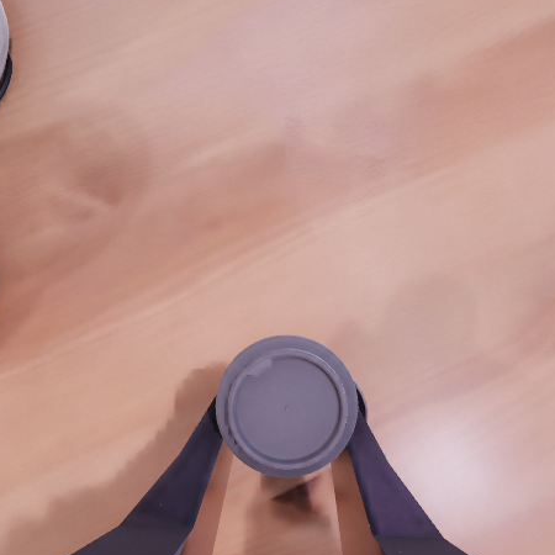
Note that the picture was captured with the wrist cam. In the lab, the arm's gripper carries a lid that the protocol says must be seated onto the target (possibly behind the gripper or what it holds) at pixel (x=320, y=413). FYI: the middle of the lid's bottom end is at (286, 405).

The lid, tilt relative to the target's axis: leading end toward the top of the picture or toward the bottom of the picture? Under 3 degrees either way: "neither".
Up

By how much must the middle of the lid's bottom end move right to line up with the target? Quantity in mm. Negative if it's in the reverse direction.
11.2

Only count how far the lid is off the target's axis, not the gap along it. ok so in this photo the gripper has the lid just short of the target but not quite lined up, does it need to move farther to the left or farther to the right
farther to the right

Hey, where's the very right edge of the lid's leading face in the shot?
(357, 405)

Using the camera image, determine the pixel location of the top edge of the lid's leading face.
(287, 334)

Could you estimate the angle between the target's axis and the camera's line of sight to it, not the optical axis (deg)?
5

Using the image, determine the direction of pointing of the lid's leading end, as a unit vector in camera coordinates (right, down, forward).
[-0.03, -0.03, 1.00]

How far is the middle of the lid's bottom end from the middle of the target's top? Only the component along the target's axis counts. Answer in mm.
Hard to tell when looking along the axis: probably 30 to 48 mm. A look from the side would settle it.

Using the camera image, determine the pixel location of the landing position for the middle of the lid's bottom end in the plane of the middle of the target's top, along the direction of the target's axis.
(286, 414)
